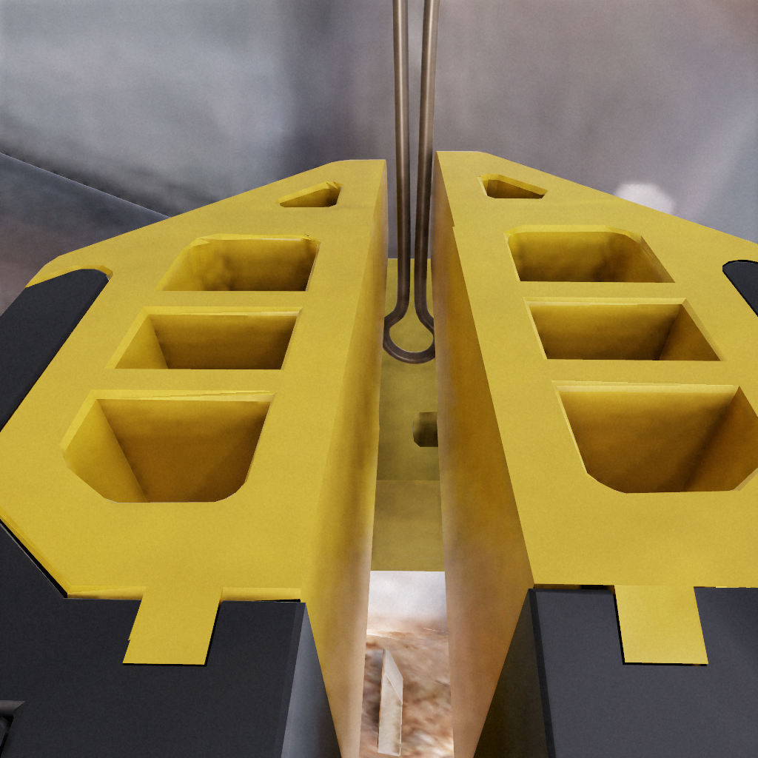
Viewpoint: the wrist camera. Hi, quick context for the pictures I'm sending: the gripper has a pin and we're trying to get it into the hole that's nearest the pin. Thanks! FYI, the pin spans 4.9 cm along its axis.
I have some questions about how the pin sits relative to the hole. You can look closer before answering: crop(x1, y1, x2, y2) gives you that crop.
crop(200, 140, 600, 540)
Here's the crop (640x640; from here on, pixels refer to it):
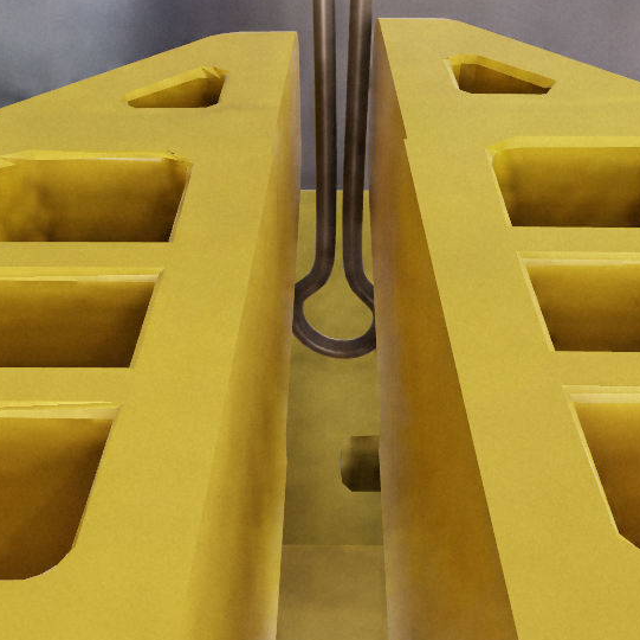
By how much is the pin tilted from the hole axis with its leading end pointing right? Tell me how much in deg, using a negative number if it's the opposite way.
1
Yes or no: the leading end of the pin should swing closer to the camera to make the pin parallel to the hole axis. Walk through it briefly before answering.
If it were straight, the pin would be seen about 33° from end-on
It's seen about 51° from end-on
Its back end leans 51 - 33 = 18° farther from the camera, so its leading end points closer to the camera
Answer: no
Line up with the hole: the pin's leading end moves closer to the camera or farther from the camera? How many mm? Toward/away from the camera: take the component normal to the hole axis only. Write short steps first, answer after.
Leading end at [337, 356], hole at [411, 461]
Gap along the axis ≈ 15.5 mm
Pushed straight in, it lands at [335, 452]
Its miss has a component of 4.4 px farther from the camera
Scale that way ≈ 10.17 px/mm
Offset = 4.4 / 10.17 = 0.4 mm
Answer: 0.4 mm closer
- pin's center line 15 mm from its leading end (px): [339, 192]
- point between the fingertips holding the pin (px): [341, 106]
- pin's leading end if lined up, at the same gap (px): [421, 366]
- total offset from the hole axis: 6.5 mm
